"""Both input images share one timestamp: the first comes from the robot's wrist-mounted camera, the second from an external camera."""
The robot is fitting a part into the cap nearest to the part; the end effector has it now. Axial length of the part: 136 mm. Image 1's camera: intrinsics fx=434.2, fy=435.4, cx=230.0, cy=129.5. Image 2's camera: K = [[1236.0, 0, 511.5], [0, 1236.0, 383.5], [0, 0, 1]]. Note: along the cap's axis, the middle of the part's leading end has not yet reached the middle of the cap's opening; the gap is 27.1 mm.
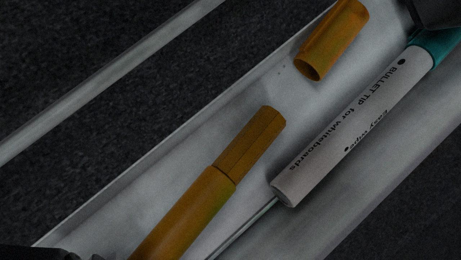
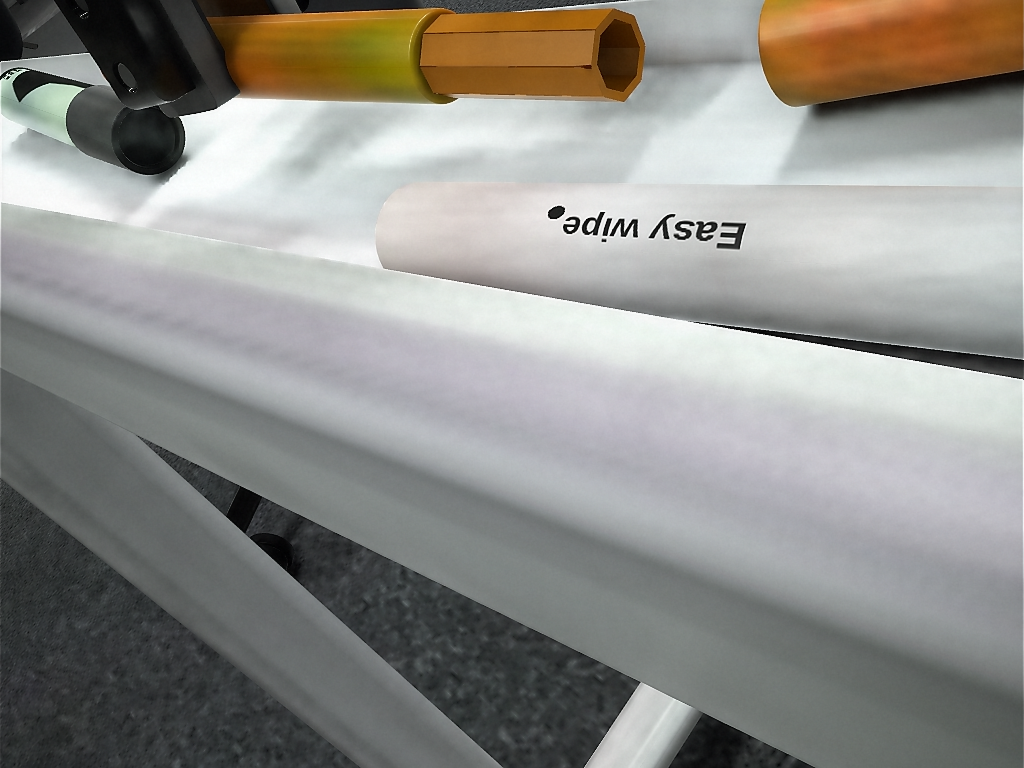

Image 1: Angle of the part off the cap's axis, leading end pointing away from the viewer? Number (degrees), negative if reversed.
9

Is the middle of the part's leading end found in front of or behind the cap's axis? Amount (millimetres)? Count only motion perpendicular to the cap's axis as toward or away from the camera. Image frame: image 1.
In front, 3.4 mm

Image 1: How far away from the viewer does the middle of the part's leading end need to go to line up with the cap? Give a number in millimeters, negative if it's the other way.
3.4
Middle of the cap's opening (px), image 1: (306, 70)
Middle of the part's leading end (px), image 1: (274, 115)
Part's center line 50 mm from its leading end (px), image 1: (201, 202)
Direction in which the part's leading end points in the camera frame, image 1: [0.63, -0.72, 0.29]
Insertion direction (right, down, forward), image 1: [0.64, -0.75, 0.14]
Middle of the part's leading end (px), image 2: (618, 55)
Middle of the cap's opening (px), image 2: (788, 46)
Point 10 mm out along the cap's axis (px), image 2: (726, 58)
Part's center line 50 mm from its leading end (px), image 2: (389, 57)
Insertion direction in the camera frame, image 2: [0.73, 0.02, -0.68]
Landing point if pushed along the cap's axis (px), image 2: (777, 23)
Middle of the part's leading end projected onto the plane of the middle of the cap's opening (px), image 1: (311, 70)

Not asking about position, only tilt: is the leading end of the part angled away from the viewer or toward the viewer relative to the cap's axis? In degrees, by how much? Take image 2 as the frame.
0°

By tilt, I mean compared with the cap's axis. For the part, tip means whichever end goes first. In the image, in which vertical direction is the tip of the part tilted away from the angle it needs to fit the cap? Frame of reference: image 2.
Down
